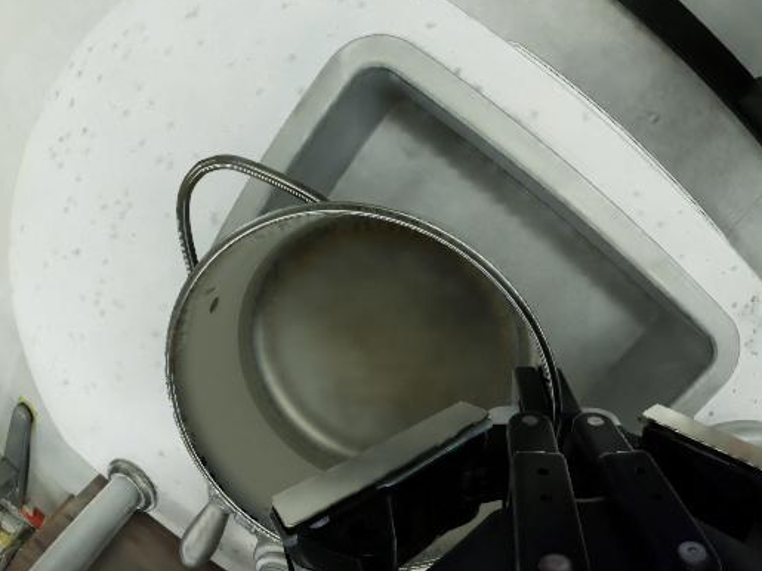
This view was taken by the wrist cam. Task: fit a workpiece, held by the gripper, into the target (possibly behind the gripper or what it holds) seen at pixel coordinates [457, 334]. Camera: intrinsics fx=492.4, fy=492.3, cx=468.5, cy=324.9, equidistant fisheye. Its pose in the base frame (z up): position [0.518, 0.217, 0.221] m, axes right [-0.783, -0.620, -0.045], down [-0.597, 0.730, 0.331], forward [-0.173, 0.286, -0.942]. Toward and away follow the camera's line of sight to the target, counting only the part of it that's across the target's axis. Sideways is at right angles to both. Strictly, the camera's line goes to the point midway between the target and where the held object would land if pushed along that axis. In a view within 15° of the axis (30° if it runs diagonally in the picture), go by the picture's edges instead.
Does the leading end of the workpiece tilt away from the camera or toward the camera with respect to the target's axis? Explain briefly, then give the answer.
If it were straight, the workpiece would be seen about 25° from end-on
It's seen about 24° from end-on
Its rear end leans 25 - 24 = 1° toward the camera, so its leading end points away from the camera
=> Away
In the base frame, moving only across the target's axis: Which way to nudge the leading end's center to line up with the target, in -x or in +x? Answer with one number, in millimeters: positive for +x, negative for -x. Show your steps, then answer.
Move right ≈ 28.3 mm, along [-0.95, -0.31, 0.00]
Move away from the camera ≈ -4.4 mm, along [-0.31, 0.95, 0.00]
x: 28.3 × -0.95 + -4.4 × -0.31 = -25.5 mm
=> -25.5
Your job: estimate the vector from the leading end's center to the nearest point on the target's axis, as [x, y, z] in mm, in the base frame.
[-25.5, -13.0, 0.0]
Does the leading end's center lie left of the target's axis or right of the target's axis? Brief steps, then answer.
Leading end at [384, 349], target at [457, 334]
Gap along the axis ≈ 33.8 mm
Pushed straight in, it lands at [399, 322]
Its miss has a component of 59.4 px left
Scale that way ≈ 2.1 px/mm
Offset = 59.4 / 2.1 = 28.3 mm
=> Left
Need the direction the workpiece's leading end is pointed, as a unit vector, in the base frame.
[-0.01, 0.02, -1.00]
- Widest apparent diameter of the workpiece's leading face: 249 px
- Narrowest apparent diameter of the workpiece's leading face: 226 px
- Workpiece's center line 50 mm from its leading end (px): [354, 403]
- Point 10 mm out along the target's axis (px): [456, 342]
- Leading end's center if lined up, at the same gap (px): [452, 363]
